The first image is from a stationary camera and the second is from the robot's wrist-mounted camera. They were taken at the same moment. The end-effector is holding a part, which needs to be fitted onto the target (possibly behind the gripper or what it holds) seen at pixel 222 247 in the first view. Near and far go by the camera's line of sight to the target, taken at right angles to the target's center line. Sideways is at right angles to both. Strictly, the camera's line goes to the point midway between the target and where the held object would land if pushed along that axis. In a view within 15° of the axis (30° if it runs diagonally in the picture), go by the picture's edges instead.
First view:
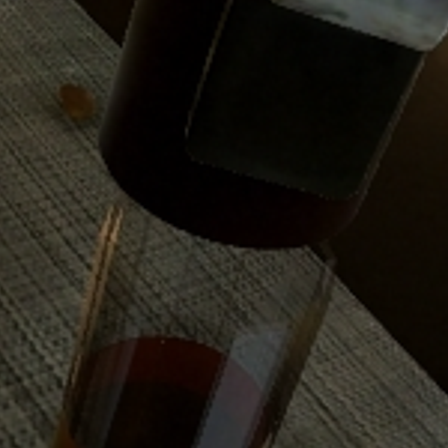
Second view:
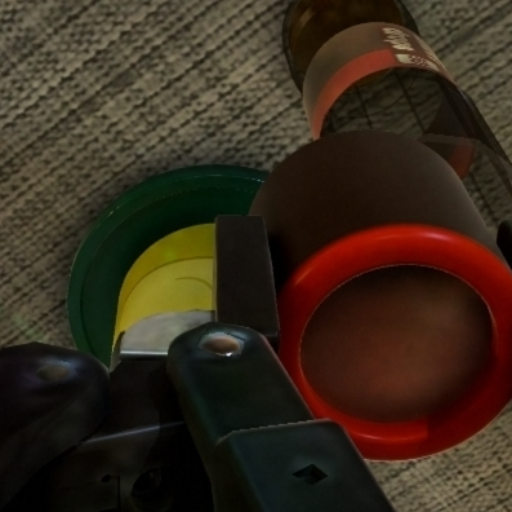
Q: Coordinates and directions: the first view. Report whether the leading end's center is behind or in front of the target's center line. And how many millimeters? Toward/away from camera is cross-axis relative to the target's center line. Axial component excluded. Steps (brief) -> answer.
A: The first view: leading end at (233, 160), target at (222, 247)
The second view: leading end at (359, 236), target at (431, 222)
Let g be the gap along the axis, d the offset away from the first view's camera, and s the offset to the right in the first view
s ≈ -1.9 mm
In the first view it looks 12.4 mm out along the axis: 0.76 g + 0.65 d + 0.01 s = 12.4
In the second view it looks -2.2 mm out along the axis: 0.49 g - 0.48 d - 0.73 s = -2.2
Solving: g = 5.3 mm, d = 12.9 mm
Final answer: 12.9 mm behind
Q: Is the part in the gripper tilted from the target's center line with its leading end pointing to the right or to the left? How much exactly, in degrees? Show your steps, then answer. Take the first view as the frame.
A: Leading end at (233, 160)
10 mm back along its center line: (251, 105)
If it were straight, that would be at (250, 105)
The difference has a component of 1.2 px to the right
At about 7.22 px/mm, that's 1.2 / 7.22 = 0.2 mm
Its tail end leans asin(0.2 / 10) = 1° that way, so its leading end points to the left
Final answer: 1 degree left
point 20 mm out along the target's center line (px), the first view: (257, 133)
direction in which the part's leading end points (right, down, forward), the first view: [-0.33, 0.76, 0.56]
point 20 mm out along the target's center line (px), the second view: (455, 280)
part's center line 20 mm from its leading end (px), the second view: (375, 296)
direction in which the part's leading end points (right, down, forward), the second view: [-0.02, -0.42, 0.91]
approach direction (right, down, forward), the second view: [-0.03, -0.44, 0.90]
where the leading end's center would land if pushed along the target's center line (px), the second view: (355, 222)
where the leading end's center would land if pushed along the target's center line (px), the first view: (225, 188)
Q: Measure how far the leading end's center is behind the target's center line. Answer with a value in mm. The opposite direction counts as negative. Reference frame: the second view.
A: -4.7
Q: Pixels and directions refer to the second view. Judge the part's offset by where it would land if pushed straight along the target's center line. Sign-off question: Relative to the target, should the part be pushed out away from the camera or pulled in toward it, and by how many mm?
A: Out away from the camera, 4.7 mm
